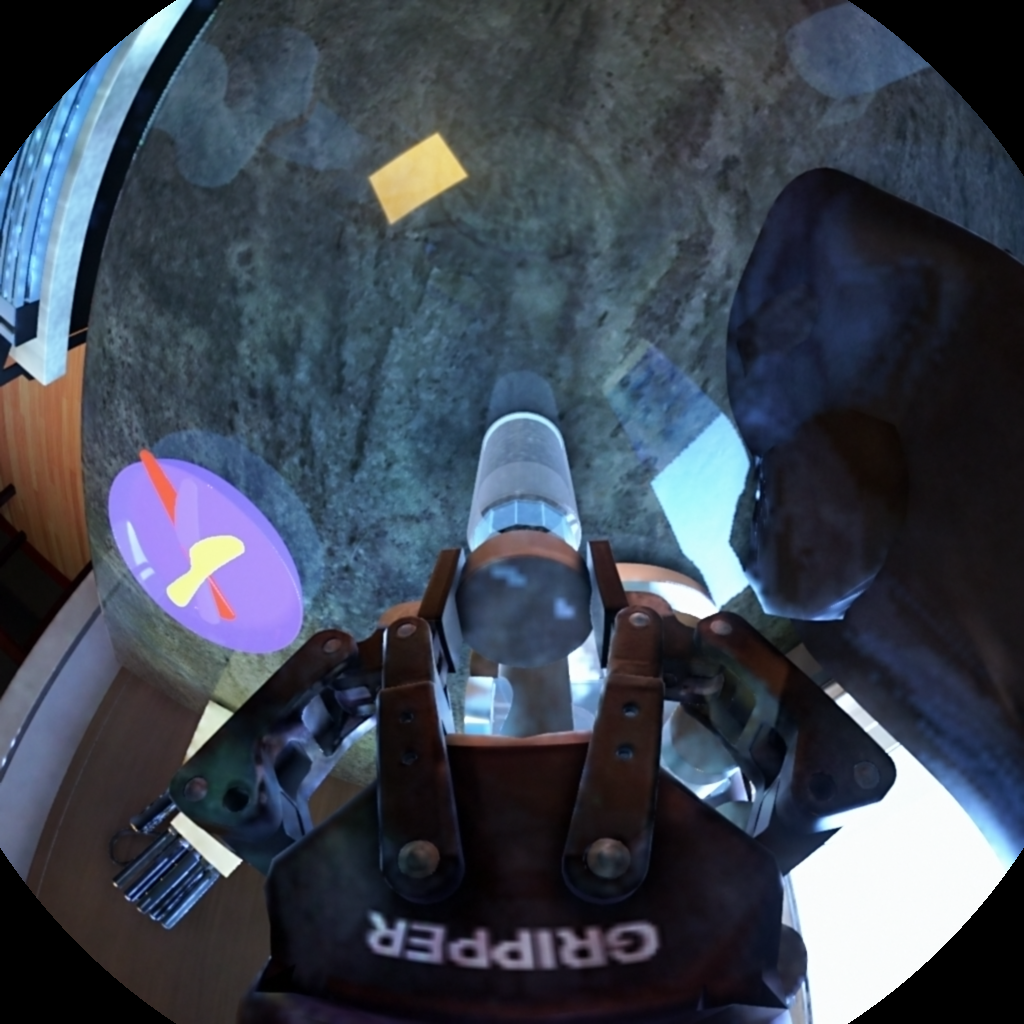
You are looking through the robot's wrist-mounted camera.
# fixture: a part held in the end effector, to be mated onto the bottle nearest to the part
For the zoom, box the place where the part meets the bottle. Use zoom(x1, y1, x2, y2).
zoom(440, 460, 640, 660)
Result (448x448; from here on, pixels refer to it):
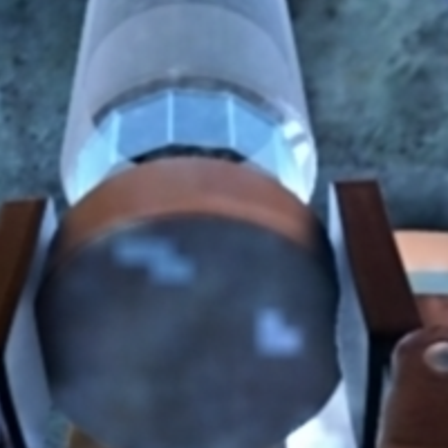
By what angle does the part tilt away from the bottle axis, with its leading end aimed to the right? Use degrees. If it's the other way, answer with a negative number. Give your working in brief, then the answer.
Leading end at (190, 287)
10 mm back along its center line: (189, 328)
If it were straight, that would be at (191, 338)
The difference has a component of 1.0 px to the left
At about 7.37 px/mm, that's 1.0 / 7.37 = 0.1 mm
Its tail end leans asin(0.1 / 10) = 1° that way, so its leading end points to the right
Final answer: 1
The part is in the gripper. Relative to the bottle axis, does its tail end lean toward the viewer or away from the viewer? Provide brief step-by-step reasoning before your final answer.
Leading end at (190, 287)
10 mm back along its center line: (189, 328)
If it were straight, that would be at (191, 338)
The difference has a component of 8.9 px toward the viewer
At about 4.9 px/mm, that's 8.9 / 4.9 = 1.8 mm
Its tail end leans asin(1.8 / 10) = 10° that way, so its leading end points away from the viewer
Final answer: Toward
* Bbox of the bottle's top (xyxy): [70, 135, 307, 313]
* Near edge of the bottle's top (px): (187, 135)
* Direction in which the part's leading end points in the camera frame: [0.04, -0.41, 0.91]
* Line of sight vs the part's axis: 35°
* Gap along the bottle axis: 11.9 mm
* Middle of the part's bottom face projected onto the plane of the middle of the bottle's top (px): (190, 232)
